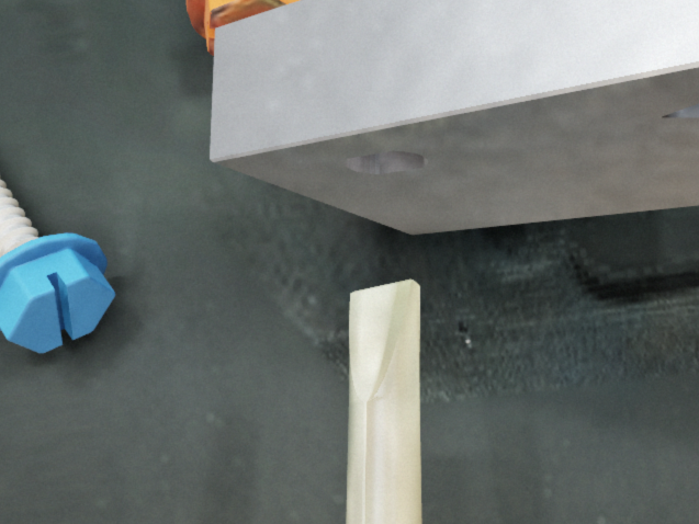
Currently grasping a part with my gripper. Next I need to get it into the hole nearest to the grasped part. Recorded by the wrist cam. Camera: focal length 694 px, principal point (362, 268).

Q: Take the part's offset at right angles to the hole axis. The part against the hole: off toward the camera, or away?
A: toward the camera
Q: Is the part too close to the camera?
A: Yes.
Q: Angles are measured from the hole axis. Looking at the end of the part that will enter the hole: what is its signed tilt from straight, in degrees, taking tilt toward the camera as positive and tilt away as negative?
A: -15°
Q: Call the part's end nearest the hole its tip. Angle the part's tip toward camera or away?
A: toward
